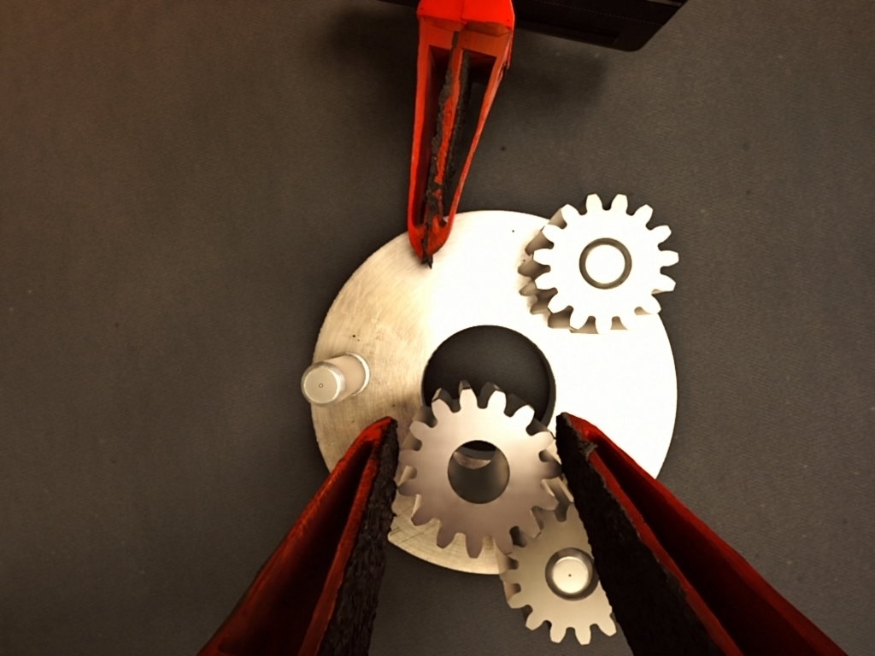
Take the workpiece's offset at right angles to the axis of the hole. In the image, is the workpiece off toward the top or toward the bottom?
Bottom
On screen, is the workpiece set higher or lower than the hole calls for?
lower
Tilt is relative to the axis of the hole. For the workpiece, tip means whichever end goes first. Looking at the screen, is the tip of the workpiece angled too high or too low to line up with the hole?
Too low
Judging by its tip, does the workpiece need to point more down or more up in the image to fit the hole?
up
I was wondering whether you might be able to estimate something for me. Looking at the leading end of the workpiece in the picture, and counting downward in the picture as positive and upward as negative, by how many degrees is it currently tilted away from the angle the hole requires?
+5°
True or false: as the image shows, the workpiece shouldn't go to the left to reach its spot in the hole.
True
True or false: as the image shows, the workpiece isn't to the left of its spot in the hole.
False
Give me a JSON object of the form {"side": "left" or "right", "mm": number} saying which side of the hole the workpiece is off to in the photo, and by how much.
{"side": "left", "mm": 6.5}
